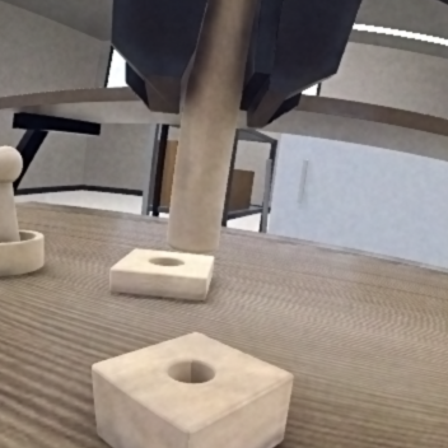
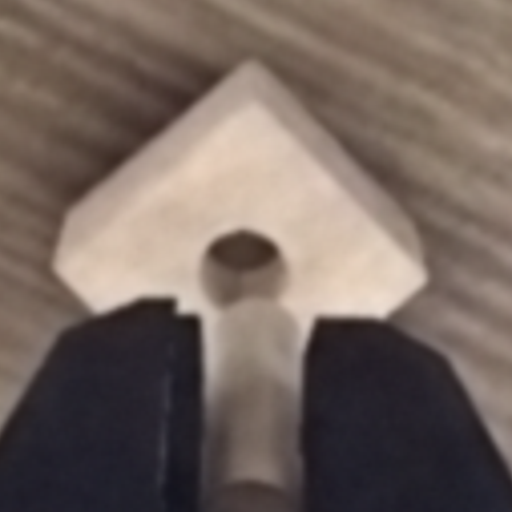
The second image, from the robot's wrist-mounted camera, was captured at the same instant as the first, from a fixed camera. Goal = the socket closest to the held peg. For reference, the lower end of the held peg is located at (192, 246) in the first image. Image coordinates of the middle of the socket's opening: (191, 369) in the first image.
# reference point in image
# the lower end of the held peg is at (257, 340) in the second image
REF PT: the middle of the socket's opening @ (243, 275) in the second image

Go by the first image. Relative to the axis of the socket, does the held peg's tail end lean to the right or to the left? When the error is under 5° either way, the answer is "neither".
neither
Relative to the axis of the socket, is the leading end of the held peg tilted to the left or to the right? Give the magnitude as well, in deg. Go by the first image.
Left, 1°
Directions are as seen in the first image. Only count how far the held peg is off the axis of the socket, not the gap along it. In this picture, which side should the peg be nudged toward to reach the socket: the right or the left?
It should be nudged toward the right.
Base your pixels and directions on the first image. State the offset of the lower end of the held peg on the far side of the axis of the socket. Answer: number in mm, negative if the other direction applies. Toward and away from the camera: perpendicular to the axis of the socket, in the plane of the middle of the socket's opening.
-3.1
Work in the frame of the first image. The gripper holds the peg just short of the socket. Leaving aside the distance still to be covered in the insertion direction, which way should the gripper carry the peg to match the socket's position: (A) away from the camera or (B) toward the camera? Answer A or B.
A
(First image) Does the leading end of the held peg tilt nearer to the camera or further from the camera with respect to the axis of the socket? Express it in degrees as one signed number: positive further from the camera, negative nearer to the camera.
+5
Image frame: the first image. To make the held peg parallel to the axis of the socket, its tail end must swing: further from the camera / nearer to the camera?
Further
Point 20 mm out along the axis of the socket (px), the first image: (197, 271)
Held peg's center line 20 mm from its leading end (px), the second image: (255, 413)
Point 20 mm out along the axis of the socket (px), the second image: (241, 349)
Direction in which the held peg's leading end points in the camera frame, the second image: [0.06, -0.03, 1.00]
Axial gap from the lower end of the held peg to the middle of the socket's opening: 25.1 mm
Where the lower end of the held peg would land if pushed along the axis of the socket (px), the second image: (257, 248)
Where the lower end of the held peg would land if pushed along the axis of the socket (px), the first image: (183, 376)
